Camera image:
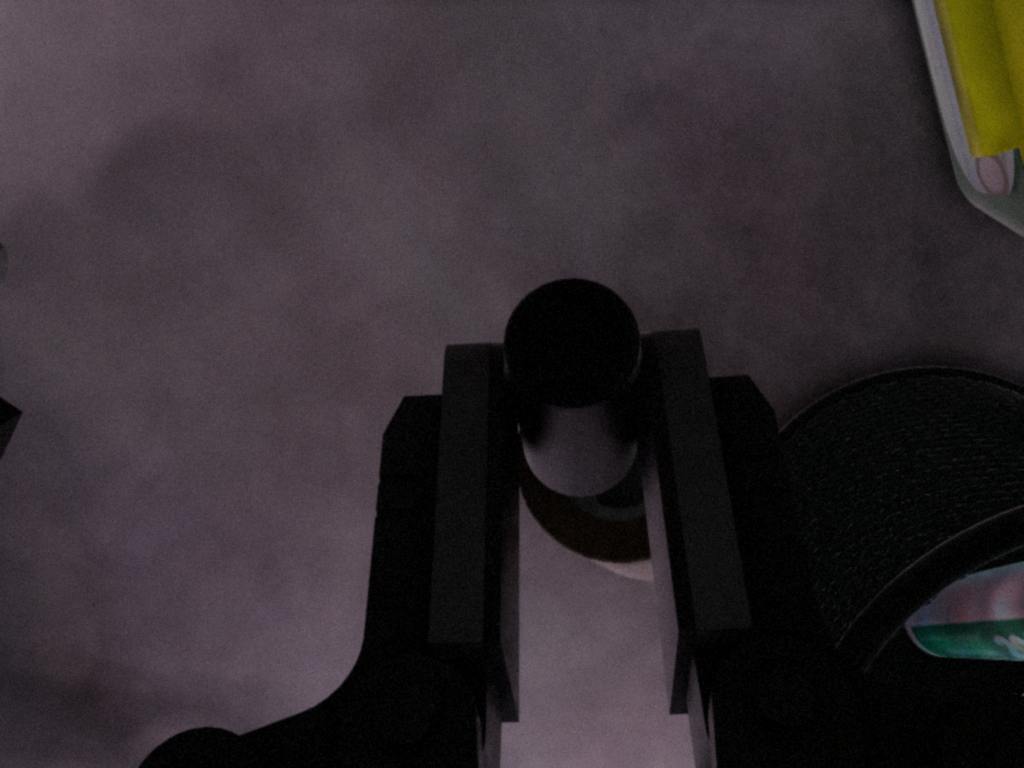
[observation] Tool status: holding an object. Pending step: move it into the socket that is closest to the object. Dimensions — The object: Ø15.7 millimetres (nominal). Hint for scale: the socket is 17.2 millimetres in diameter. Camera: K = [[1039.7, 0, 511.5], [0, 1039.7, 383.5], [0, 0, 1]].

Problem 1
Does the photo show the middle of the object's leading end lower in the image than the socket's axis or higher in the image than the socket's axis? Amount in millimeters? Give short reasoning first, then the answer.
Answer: Leading end at [580, 441], socket at [619, 453]
Gap along the axis ≈ 21.4 mm
Pushed straight in, it lands at [605, 467]
Its miss has a component of 13.4 px down in the image
Scale that way ≈ 6.27 px/mm
Offset = 13.4 / 6.27 = 2.1 mm
Answer: lower, 2.1 mm
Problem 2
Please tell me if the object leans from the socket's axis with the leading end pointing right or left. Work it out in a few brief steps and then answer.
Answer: Leading end at [580, 441]
30 mm back along its center line: [574, 378]
If it were straight, that would be at [530, 388]
The difference has a component of 43.7 px right
At about 8.86 px/mm, that's 43.7 / 8.86 = 4.9 mm
Its rear end leans asin(4.9 / 30) = 9° that way, so its leading end points left
Answer: left
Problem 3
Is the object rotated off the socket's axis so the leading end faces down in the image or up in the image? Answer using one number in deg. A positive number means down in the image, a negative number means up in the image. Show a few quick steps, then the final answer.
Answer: Leading end at [580, 441]
30 mm back along its center line: [574, 378]
If it were straight, that would be at [530, 388]
The difference has a component of 8.9 px up in the image
At about 8.74 px/mm, that's 8.9 / 8.74 = 1.0 mm
Its rear end leans asin(1.0 / 30) = 2° that way, so its leading end points down in the image
Answer: +2
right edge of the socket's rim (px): [674, 450]
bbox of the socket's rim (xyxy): [566, 400, 674, 507]
